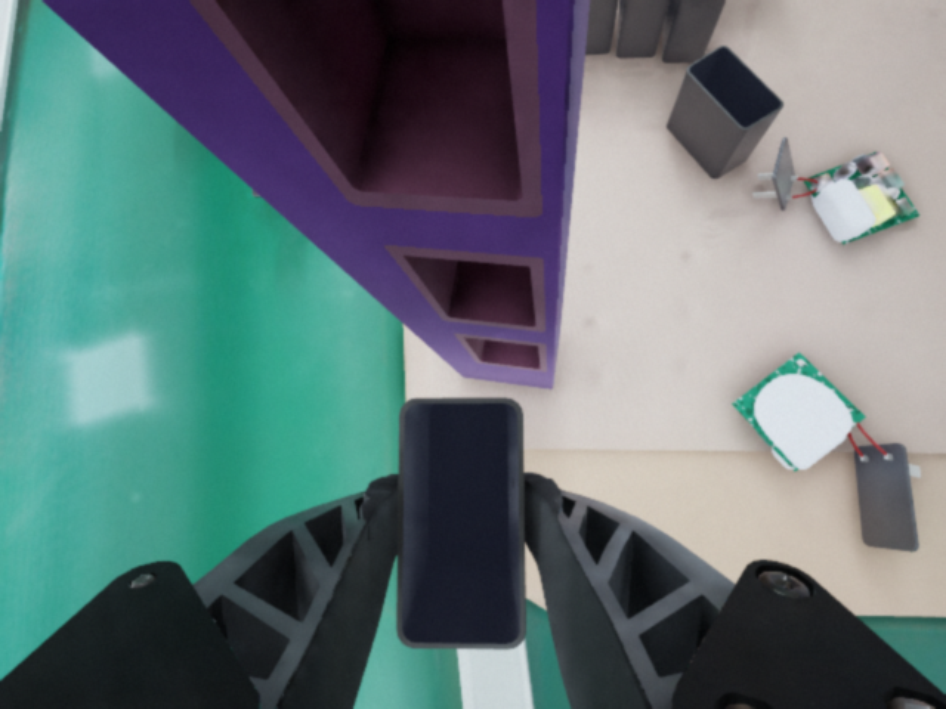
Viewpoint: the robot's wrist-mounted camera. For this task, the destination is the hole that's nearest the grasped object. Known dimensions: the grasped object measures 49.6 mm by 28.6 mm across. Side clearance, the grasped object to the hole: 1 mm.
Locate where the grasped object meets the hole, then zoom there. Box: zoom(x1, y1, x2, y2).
zoom(320, 140, 830, 650)
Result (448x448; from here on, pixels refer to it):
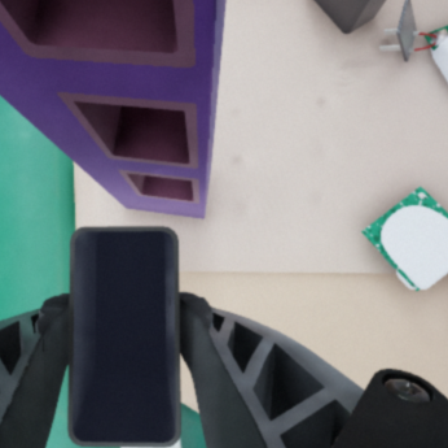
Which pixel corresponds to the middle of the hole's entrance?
(141,138)
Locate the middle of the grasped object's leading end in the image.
(128,226)
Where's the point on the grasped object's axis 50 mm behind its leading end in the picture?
(128,388)
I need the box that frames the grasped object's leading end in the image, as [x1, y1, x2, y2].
[73, 226, 174, 227]
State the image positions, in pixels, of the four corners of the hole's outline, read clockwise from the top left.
(73,101), (184,111), (189,164), (113,155)
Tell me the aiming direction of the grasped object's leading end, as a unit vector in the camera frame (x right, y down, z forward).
[0.00, -0.99, 0.10]
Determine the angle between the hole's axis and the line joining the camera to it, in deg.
72.1°
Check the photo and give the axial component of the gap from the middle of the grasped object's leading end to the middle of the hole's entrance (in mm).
29.2 mm
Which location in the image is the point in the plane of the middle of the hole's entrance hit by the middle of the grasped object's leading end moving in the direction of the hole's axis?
(142,141)
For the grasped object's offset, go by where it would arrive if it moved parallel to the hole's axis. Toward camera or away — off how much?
3.3 mm away from the camera.
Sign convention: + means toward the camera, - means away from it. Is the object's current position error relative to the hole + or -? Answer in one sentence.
The error is -.
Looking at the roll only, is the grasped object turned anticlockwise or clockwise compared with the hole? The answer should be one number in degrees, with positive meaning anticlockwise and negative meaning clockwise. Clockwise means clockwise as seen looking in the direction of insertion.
-8.4
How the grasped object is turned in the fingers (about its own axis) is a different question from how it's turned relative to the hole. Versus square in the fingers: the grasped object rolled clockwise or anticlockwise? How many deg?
anticlockwise, 1.3°
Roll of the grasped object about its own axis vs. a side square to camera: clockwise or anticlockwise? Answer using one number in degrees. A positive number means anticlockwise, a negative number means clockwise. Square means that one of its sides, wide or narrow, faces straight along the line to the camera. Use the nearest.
2.4
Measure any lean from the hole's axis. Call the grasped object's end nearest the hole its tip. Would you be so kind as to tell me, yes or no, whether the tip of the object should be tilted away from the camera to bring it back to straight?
Yes
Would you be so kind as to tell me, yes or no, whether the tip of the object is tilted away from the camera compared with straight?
No
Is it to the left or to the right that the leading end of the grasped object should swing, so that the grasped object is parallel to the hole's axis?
right
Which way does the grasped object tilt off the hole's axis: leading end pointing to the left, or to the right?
left
